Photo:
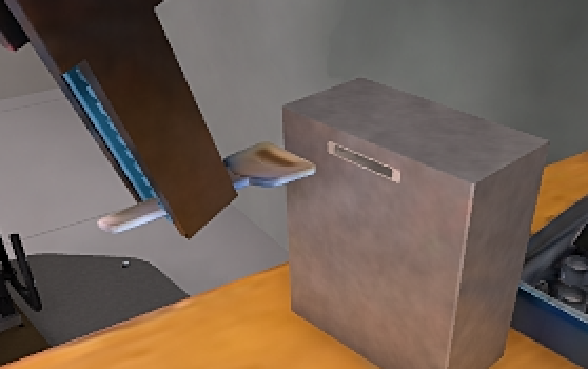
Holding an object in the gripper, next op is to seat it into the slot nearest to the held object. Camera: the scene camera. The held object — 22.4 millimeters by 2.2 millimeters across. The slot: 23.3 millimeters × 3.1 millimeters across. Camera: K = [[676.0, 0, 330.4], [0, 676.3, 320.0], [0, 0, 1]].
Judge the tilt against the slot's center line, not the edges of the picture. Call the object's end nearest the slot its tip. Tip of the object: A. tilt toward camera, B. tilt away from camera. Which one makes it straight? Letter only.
A

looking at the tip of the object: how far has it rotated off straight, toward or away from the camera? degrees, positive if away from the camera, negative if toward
+2°

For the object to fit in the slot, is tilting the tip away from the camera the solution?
No

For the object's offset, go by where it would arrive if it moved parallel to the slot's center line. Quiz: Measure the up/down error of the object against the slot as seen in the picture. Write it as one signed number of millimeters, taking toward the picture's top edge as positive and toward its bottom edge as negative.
+10 mm

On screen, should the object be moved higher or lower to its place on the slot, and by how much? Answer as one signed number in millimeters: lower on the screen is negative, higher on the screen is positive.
-10 mm

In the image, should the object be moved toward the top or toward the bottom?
Bottom

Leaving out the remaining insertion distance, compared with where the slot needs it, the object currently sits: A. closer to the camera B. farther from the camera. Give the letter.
B

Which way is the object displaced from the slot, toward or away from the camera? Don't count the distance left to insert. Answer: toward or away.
away
